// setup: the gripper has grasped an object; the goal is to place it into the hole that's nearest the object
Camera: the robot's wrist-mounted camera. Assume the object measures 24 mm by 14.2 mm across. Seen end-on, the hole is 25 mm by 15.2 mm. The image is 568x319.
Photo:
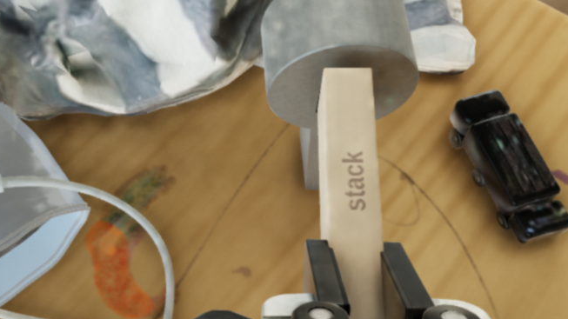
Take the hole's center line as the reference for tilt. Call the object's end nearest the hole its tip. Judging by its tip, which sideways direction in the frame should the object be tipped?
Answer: Left
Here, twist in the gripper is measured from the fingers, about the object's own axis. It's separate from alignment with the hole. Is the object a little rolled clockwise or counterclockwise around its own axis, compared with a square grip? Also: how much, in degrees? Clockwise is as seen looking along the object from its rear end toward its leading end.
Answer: Counterclockwise, 2 degrees
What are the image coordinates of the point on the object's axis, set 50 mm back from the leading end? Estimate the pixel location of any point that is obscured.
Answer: x=349, y=240
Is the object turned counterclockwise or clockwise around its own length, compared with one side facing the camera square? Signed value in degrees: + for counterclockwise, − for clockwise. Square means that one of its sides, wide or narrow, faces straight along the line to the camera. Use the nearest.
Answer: -8
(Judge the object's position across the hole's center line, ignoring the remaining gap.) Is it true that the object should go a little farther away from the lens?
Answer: Yes
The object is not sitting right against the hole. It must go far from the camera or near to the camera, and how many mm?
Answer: Far from the camera, by 12.2 mm.
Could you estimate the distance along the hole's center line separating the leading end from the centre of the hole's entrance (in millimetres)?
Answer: 6.9 mm
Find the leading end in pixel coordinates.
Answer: x=343, y=88
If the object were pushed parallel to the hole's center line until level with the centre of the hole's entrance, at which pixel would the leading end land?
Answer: x=340, y=70
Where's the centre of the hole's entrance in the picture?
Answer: x=341, y=92
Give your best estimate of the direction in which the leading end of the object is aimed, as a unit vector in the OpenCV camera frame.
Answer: [0.03, -0.92, 0.39]
